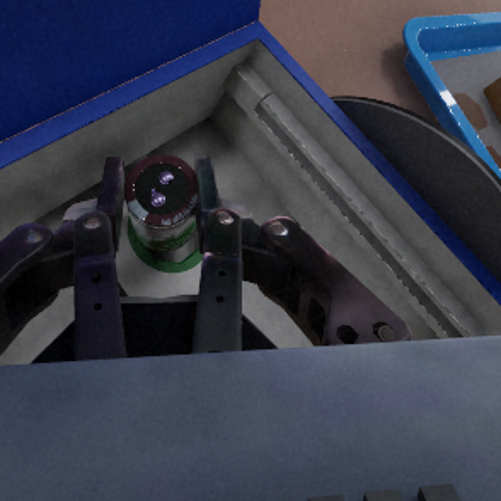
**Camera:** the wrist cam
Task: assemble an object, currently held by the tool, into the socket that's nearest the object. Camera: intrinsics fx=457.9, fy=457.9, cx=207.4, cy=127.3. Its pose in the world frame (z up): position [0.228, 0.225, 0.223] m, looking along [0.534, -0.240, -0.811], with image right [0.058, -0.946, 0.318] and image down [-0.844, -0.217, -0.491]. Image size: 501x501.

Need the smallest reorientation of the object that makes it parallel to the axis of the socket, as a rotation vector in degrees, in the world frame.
[15, 4, 0]

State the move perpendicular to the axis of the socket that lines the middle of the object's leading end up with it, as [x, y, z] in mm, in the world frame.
[-0.6, -4.7, 0.0]

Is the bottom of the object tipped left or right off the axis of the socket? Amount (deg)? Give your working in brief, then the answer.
Bottom at (164, 221)
50 mm back along its center line: (161, 184)
If it were straight, that would be at (195, 180)
The difference has a component of 32.4 px left
At about 2.46 px/mm, that's 32.4 / 2.46 = 13.2 mm
Its upper end leans asin(13.2 / 50) = 15° that way, so its bottom points right
Final answer: right, 15 degrees

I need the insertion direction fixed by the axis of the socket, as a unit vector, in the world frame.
[0.00, 0.00, -1.00]

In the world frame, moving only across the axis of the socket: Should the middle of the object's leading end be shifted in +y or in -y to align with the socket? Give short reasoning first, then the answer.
Move right ≈ 4.6 mm, along [0.06, -1.00, 0.00]
Move down in the image ≈ 0.9 mm, along [-1.00, -0.06, 0.00]
y: 4.6 × -1.0 + 0.9 × -0.06 = -4.7 mm
Final answer: -y

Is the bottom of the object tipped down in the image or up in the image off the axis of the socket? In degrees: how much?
up, 3 degrees

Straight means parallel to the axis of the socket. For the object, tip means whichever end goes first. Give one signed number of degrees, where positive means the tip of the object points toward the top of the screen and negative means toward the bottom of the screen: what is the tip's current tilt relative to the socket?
3
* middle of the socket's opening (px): (170, 228)
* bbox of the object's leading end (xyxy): [133, 192, 195, 252]
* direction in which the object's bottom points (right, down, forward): [-0.06, 0.47, 0.88]
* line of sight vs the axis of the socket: 23 degrees
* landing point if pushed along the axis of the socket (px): (162, 225)
